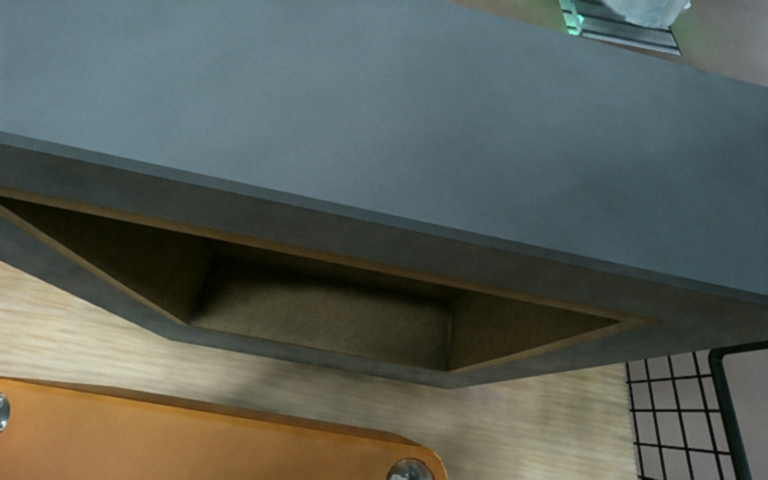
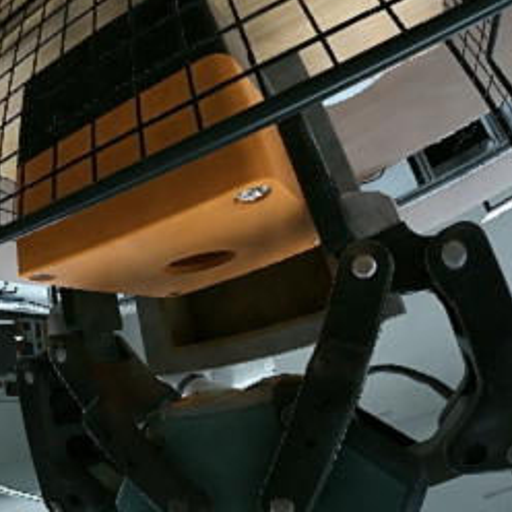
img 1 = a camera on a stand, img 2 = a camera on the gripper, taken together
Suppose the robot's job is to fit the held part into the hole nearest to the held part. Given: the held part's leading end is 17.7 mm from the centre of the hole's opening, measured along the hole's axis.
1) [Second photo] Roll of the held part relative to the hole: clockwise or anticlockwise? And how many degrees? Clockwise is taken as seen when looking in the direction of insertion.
Anticlockwise, 2 degrees

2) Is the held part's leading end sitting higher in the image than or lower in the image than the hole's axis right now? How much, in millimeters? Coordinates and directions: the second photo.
Higher, 21.8 mm

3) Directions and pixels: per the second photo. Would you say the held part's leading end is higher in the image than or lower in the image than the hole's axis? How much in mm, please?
Higher, 21.8 mm
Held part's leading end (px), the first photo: (255, 409)
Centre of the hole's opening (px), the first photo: (322, 323)
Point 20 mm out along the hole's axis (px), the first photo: (298, 434)
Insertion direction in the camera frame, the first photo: [0.15, -0.89, 0.44]
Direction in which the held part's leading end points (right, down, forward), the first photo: [0.15, -0.89, 0.44]
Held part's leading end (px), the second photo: (227, 197)
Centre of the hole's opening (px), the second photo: (231, 255)
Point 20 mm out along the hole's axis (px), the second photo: (210, 249)
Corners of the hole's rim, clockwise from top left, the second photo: (148, 212), (289, 152), (341, 304), (173, 348)
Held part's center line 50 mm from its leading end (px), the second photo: (156, 155)
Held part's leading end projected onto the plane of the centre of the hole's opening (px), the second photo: (243, 206)
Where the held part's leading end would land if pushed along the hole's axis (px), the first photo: (277, 331)
